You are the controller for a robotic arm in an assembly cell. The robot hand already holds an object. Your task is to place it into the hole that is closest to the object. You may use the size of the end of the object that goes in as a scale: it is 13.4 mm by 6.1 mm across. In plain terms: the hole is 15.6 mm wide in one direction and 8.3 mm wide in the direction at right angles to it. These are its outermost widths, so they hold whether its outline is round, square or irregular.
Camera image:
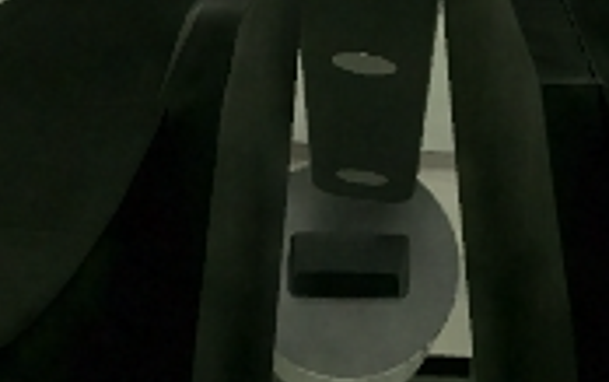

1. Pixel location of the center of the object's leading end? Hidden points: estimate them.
(364, 180)
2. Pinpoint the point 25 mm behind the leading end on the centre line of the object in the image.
(367, 128)
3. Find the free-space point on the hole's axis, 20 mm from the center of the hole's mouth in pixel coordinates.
(351, 241)
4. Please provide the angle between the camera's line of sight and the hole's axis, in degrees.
8
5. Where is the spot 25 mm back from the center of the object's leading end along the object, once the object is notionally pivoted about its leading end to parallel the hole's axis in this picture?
(369, 140)
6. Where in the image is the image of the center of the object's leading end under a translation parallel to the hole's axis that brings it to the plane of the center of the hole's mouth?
(364, 182)
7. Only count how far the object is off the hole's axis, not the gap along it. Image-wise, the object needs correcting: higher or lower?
Lower
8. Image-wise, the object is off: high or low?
High
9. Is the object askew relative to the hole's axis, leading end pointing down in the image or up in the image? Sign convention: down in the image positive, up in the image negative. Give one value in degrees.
3
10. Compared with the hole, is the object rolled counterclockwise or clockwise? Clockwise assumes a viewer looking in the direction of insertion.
clockwise
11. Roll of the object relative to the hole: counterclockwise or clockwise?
clockwise
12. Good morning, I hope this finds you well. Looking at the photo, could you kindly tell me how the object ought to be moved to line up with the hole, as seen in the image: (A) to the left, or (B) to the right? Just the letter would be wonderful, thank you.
A
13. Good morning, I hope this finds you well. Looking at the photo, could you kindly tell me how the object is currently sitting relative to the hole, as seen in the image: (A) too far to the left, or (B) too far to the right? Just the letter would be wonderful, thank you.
B
